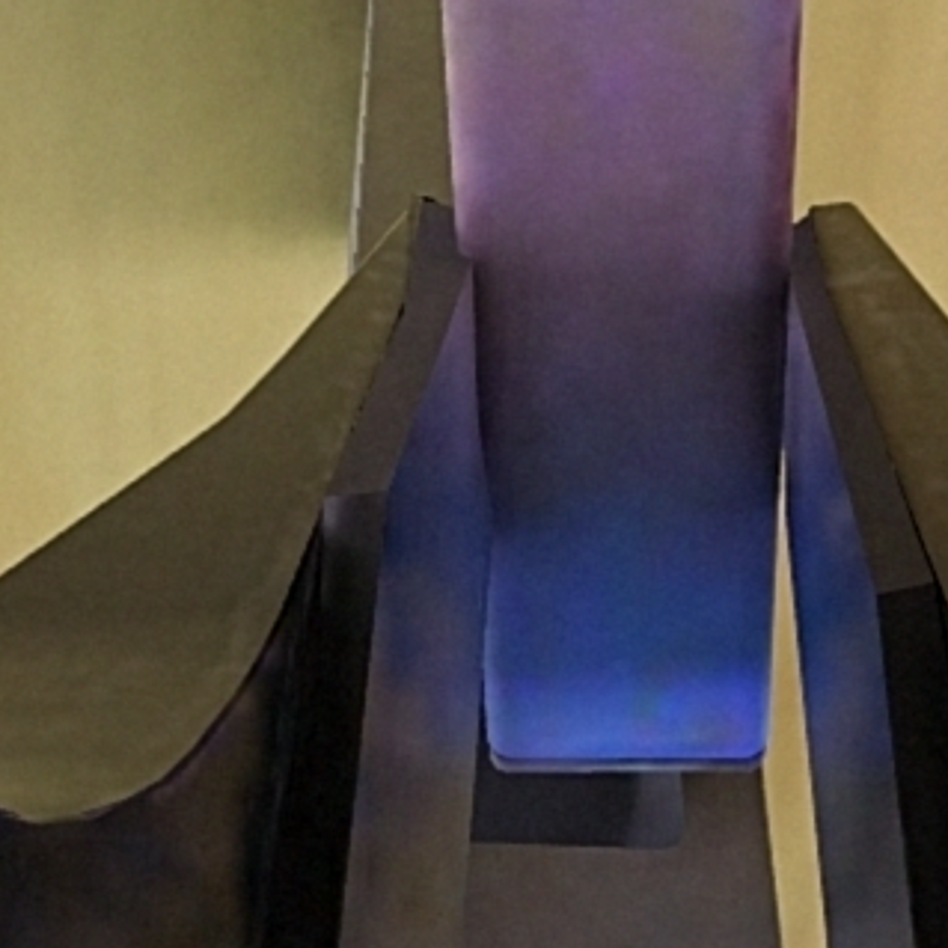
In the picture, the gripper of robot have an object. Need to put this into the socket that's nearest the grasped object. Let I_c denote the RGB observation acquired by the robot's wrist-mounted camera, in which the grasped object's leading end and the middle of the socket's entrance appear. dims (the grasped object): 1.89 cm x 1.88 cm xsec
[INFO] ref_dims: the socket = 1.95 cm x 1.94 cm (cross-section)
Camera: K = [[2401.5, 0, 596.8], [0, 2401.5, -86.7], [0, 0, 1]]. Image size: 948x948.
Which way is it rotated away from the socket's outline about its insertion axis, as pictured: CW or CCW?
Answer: CW

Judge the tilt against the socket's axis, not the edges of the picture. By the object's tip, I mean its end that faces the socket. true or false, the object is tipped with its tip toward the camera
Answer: false

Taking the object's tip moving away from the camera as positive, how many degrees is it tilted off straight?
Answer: 2°

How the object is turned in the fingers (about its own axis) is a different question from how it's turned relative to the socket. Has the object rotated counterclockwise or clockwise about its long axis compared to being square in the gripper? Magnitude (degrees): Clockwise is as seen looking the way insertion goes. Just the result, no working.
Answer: 0°

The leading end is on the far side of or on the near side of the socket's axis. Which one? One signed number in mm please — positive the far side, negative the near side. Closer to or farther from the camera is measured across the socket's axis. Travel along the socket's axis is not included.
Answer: 0

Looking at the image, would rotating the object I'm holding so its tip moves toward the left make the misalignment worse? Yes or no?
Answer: No

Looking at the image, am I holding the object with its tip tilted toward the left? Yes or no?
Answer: No
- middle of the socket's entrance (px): [544, 726]
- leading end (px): [627, 658]
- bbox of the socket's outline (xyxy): [405, 610, 686, 850]
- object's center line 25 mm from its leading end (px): [625, 408]
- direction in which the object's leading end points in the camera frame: [0.01, 0.82, 0.58]
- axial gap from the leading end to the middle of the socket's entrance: 9 mm
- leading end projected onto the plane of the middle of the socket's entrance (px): [611, 742]
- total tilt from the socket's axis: 8°
